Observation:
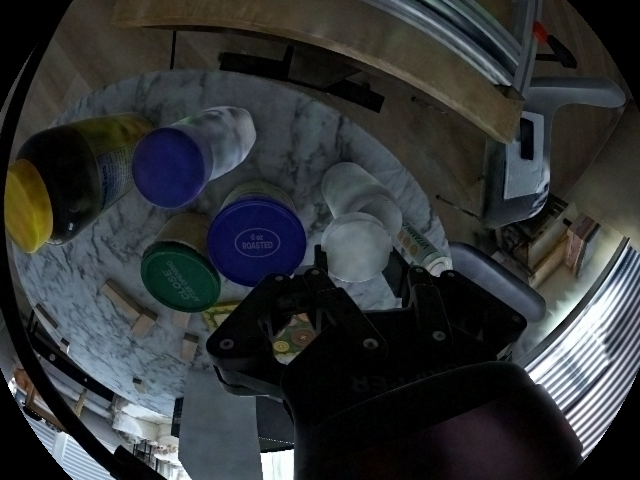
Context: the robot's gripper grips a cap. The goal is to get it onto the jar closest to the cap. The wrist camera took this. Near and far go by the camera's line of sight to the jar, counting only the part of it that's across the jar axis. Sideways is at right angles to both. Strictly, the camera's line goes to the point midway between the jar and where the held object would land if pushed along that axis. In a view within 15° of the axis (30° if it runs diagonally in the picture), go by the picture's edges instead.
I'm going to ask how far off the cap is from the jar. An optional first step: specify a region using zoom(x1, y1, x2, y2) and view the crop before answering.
zoom(240, 150, 440, 350)
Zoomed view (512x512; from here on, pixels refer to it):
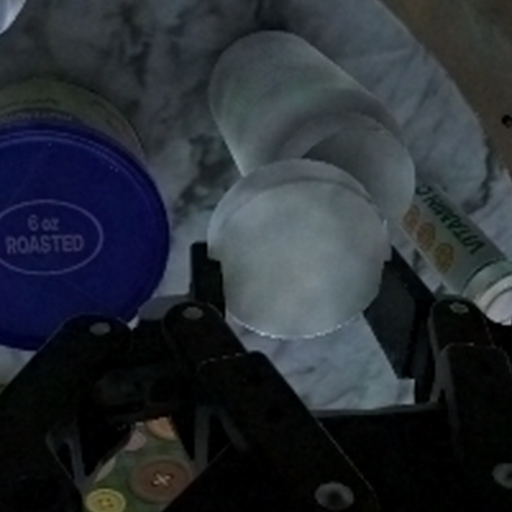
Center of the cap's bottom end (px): (294, 240)
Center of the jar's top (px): (351, 195)
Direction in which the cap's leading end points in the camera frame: [-0.03, -0.43, 0.90]
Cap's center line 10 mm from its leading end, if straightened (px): (305, 260)
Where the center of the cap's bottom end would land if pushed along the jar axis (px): (286, 226)
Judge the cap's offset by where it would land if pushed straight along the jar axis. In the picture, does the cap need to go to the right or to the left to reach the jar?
It needs to go to the right.
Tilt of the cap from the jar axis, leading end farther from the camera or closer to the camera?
Farther
